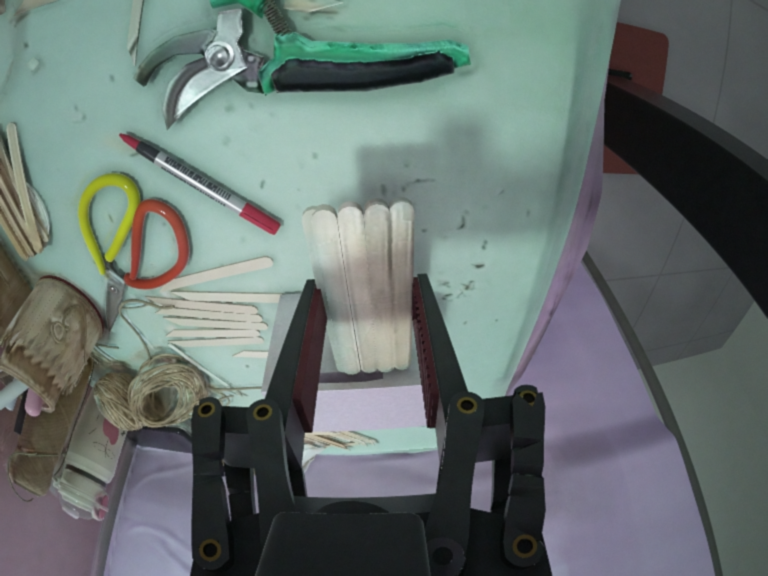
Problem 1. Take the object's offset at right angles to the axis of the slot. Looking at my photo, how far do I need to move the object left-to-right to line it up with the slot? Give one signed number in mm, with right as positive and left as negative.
-19 mm
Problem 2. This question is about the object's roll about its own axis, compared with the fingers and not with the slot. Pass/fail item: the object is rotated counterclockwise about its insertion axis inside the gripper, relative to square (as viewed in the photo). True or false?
True
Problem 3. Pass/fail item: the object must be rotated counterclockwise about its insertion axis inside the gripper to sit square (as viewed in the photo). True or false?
False
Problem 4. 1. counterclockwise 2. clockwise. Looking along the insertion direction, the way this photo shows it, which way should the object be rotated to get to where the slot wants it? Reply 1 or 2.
2
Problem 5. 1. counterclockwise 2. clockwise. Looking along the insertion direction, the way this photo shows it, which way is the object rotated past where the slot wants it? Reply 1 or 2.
1
